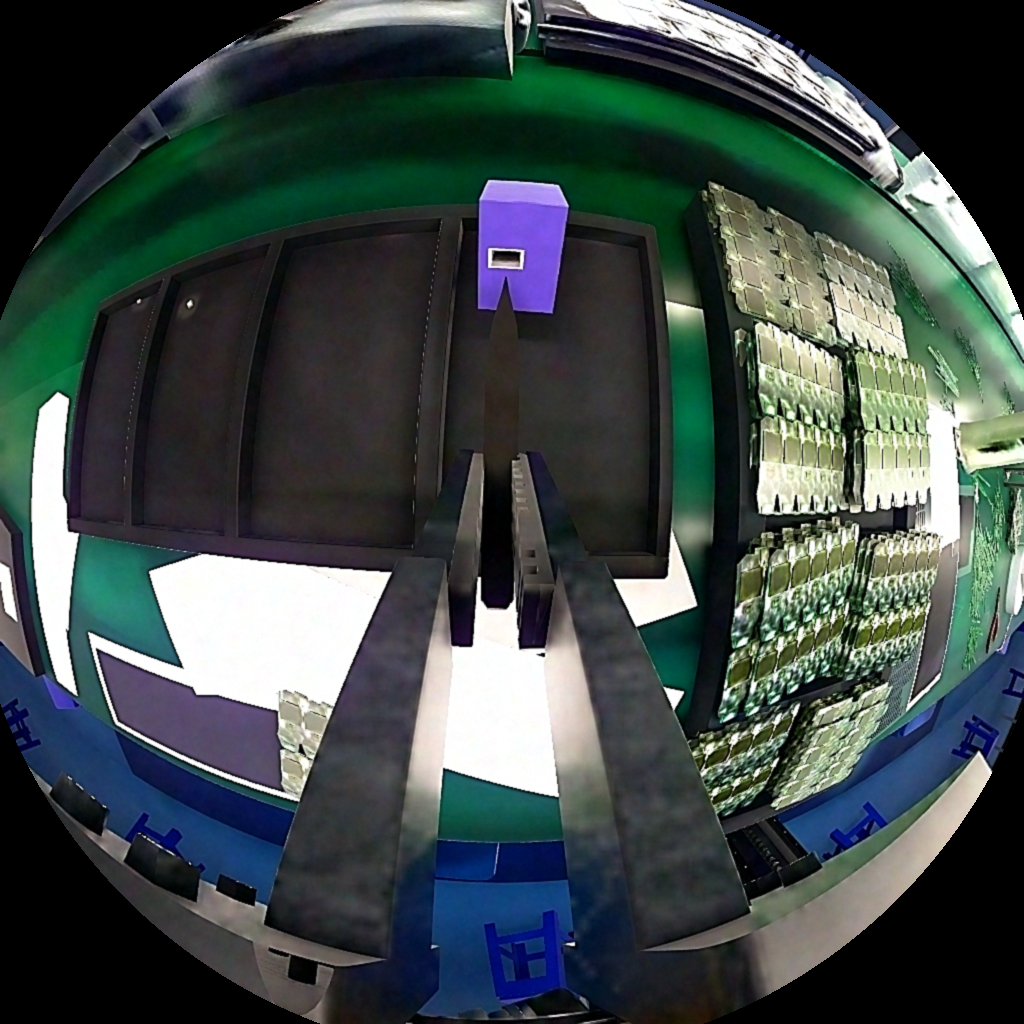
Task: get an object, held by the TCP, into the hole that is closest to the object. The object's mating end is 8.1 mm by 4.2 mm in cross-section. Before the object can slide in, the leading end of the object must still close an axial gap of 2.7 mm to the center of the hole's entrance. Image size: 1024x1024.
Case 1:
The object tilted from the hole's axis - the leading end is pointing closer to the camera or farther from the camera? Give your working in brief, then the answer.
Leading end at (505, 278)
50 mm back along its center line: (501, 362)
If it were straight, that would be at (500, 350)
The difference has a component of 12.5 px farther from the camera
At about 2.71 px/mm, that's 12.5 / 2.71 = 4.6 mm
Its back end leans asin(4.6 / 50) = 5° that way, so its leading end points closer to the camera
Final answer: Closer
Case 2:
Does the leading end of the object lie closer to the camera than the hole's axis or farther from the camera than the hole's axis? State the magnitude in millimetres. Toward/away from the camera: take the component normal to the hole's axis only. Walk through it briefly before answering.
Leading end at (505, 278), hole at (505, 258)
Gap along the axis ≈ 2.7 mm
Pushed straight in, it lands at (506, 275)
Its miss has a component of 16.7 px farther from the camera
Scale that way ≈ 2.24 px/mm
Offset = 16.7 / 2.24 = 7.5 mm
Final answer: Farther, 7.5 mm
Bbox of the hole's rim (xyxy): [491, 250, 520, 267]
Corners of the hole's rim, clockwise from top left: (491, 250), (520, 251), (519, 267), (491, 265)
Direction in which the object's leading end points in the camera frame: [0.02, -0.91, 0.41]
